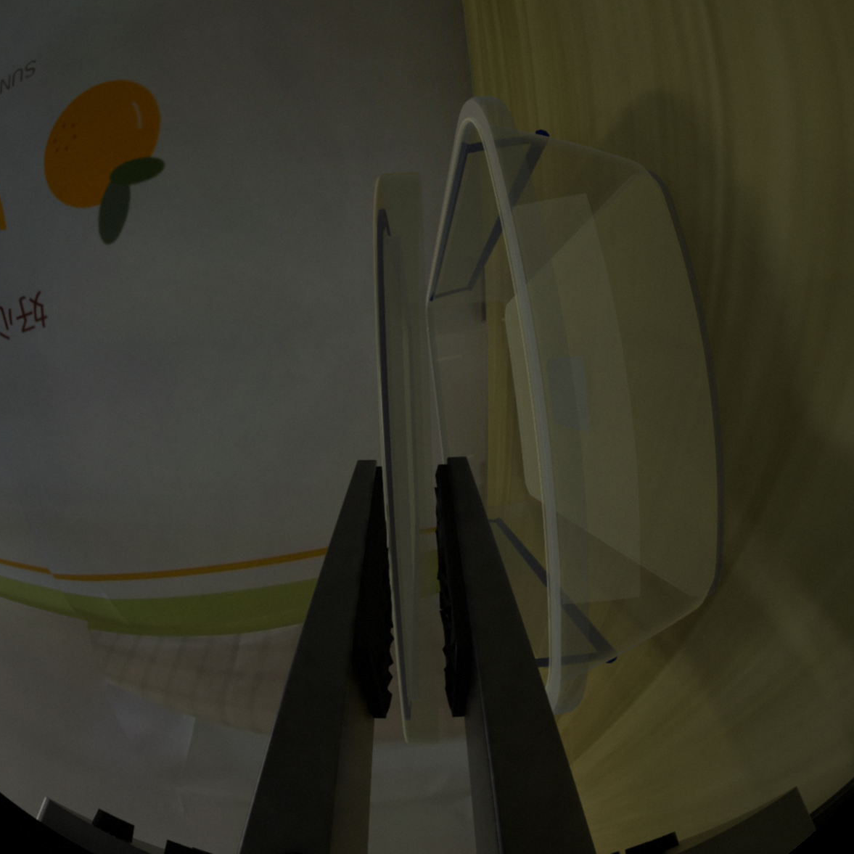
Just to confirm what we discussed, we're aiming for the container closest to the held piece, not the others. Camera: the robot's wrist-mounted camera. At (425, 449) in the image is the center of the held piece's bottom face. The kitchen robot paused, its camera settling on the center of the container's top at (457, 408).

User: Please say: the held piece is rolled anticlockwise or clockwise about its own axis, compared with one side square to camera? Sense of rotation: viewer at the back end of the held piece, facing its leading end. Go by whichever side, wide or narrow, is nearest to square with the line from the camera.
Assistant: Clockwise
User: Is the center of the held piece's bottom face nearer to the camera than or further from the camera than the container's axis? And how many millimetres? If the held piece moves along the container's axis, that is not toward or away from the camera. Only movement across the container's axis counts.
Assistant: Hard to tell from this view: somewhere between 8 mm nearer and 6 mm further. A closer look or another angle would help.
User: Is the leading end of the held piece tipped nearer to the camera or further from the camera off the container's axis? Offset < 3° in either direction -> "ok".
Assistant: ok
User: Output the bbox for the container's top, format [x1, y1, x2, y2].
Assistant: [424, 43, 558, 759]
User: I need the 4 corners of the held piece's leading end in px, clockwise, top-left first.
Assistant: (419, 134), (440, 786), (426, 530), (418, 307)
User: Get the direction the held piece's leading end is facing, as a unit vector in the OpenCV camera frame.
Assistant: [1.00, -0.04, 0.00]
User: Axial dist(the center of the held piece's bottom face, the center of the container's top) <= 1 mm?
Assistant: No
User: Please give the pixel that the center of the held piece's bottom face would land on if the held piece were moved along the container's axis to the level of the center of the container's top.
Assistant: (462, 444)
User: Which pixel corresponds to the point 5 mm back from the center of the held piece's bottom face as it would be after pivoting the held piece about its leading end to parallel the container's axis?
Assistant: (413, 450)
